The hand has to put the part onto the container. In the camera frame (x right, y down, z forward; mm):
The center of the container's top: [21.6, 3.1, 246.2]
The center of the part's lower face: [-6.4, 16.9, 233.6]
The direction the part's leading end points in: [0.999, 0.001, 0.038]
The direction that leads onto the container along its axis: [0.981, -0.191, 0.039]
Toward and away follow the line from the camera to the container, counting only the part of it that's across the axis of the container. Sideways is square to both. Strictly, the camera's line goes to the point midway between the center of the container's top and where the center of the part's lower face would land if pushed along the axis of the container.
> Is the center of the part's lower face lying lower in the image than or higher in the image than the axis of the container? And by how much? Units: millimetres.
9 mm lower

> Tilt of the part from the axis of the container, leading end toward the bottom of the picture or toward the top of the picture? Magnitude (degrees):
11 deg down

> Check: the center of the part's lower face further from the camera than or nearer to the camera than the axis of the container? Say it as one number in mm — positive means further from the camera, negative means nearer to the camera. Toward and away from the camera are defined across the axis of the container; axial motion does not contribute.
-11
